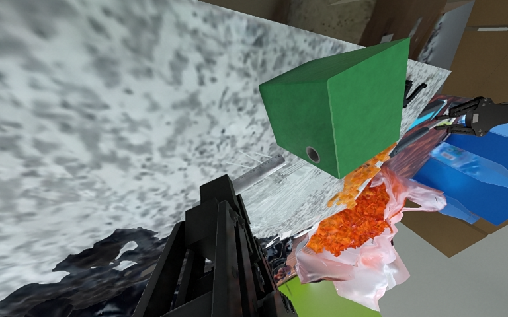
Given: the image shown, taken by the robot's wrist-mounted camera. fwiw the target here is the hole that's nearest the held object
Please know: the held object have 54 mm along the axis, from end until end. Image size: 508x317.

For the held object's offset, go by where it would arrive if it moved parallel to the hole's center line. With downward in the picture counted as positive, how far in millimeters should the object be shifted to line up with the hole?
+6.9 mm
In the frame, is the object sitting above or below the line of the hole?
Above
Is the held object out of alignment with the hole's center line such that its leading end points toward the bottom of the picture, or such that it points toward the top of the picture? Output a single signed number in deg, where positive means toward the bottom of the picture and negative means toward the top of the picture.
-1
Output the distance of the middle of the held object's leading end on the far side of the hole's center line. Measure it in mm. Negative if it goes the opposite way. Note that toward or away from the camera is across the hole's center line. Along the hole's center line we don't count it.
5.6
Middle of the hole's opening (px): (312, 154)
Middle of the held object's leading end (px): (281, 159)
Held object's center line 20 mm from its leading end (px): (252, 176)
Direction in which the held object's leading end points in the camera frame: [0.85, -0.49, 0.19]
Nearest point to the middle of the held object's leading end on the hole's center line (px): (291, 167)
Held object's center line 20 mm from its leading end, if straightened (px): (252, 176)
